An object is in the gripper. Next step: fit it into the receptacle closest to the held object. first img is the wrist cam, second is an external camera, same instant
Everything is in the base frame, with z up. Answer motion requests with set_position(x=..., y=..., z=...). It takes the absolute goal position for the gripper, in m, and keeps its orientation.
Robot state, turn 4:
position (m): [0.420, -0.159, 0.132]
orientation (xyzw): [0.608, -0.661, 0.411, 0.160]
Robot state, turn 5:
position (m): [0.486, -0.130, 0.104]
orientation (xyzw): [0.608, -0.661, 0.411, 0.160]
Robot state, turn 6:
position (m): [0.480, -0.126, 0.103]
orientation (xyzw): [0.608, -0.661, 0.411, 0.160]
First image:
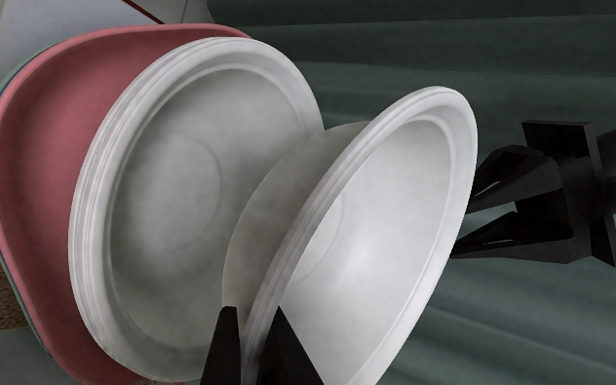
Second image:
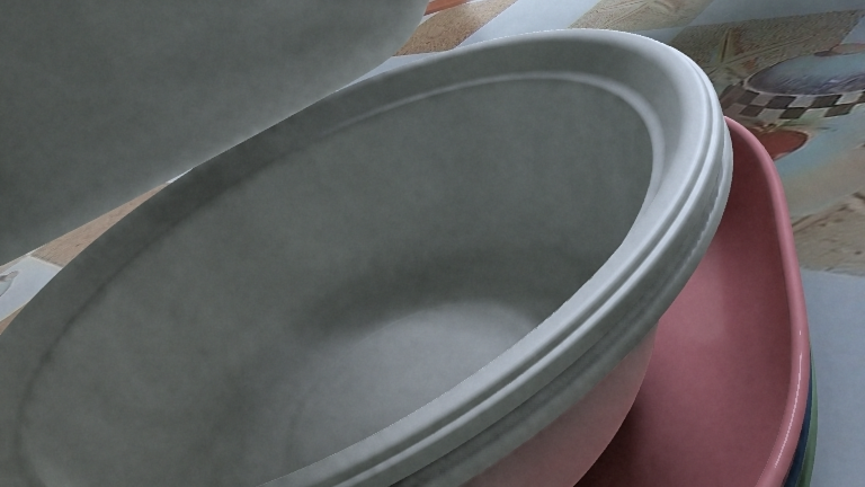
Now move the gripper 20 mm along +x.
set_position(x=0.500, y=-0.126, z=0.103)
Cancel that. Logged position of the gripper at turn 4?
[0.420, -0.159, 0.132]
